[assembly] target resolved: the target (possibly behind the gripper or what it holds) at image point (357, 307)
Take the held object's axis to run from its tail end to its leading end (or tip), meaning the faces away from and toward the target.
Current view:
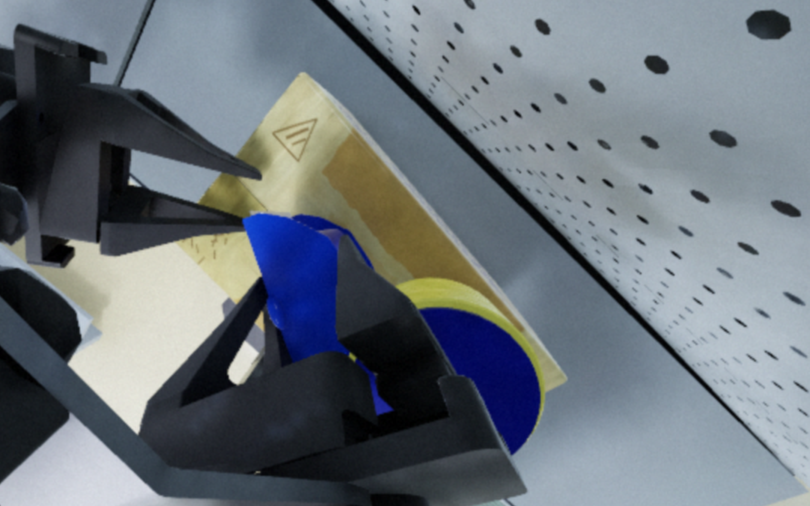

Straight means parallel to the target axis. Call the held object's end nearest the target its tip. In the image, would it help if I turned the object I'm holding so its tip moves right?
No

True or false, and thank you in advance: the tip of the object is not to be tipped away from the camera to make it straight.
True

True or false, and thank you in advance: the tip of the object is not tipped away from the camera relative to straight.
False

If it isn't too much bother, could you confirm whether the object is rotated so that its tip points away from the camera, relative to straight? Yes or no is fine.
Yes
